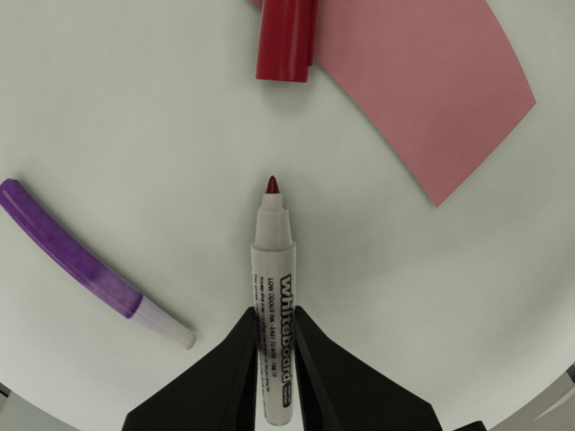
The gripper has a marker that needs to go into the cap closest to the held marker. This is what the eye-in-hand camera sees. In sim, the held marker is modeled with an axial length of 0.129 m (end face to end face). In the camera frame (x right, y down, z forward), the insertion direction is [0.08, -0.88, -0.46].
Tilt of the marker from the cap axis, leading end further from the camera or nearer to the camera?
further

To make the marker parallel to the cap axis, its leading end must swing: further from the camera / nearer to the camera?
nearer

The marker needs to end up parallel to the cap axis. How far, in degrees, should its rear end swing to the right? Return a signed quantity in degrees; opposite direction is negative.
-4

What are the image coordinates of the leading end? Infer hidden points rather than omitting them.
(272, 175)

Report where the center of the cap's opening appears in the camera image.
(281, 80)

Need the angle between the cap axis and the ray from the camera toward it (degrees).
90

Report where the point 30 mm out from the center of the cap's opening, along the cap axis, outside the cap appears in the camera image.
(274, 175)

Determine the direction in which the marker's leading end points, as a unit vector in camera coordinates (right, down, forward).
[0.00, -0.97, -0.22]

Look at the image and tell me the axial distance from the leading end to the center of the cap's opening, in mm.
32

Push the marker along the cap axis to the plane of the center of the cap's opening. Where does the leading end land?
(279, 80)
